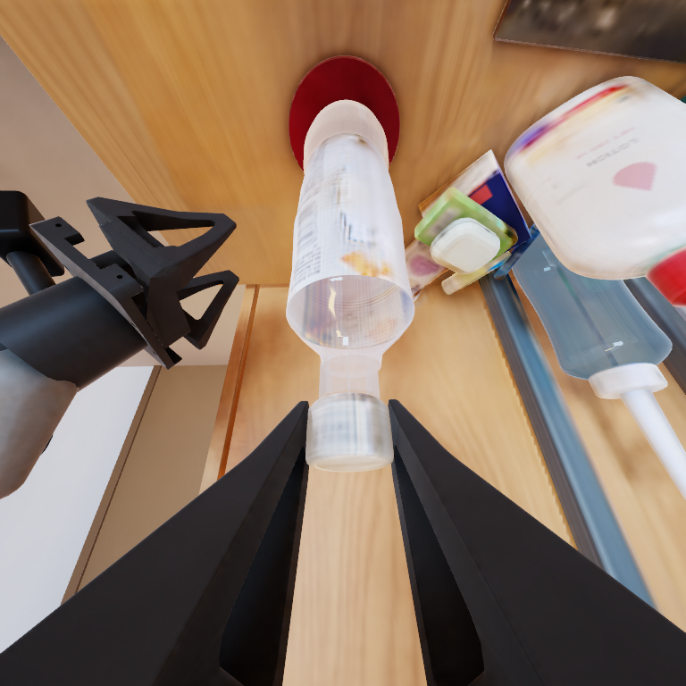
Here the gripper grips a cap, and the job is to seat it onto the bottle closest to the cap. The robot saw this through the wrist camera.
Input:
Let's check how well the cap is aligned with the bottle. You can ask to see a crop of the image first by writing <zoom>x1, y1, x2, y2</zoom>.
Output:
<zoom>280, 380, 400, 500</zoom>
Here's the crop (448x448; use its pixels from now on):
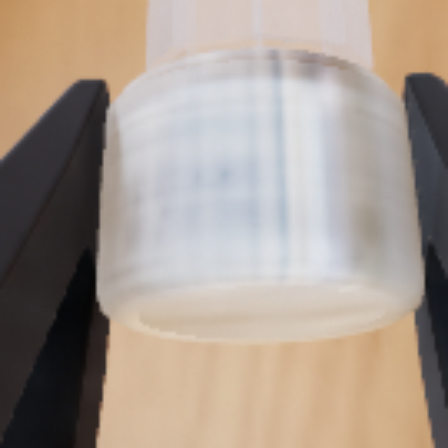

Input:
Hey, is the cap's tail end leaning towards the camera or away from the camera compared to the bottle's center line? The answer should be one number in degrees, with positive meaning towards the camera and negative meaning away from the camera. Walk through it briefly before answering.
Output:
If it were straight, the cap would be seen about 76° from end-on
It's seen about 67° from end-on
Its tail end leans 76 - 67 = 9° towards the camera, so its leading end points away from the camera
So: 9

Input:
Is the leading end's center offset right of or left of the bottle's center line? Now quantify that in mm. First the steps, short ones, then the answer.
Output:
Leading end at x=255, y=103, bottle at x=258, y=70
Gap along the axis ≈ 4.8 mm
Pushed straight on, it lands at x=254, y=57
Its miss has a component of 4.2 px left
Scale that way ≈ 9.6 px/mm
Offset = 4.2 / 9.6 = 0.4 mm
So: Left, 0.4 mm

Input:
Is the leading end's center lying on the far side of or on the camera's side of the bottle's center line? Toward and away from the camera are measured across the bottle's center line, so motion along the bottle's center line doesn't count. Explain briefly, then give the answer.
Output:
Leading end at x=255, y=103, bottle at x=258, y=70
Gap along the axis ≈ 4.8 mm
Pushed straight on, it lands at x=254, y=57
Its miss has a component of 13.5 px towards the camera
Scale that way ≈ 2.83 px/mm
Offset = 13.5 / 2.83 = 4.8 mm
So: Camera's side
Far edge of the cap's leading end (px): x=256, y=152
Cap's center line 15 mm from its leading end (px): x=259, y=263
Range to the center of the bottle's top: 10.1 cm
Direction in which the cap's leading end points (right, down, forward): [-0.01, -0.80, 0.60]
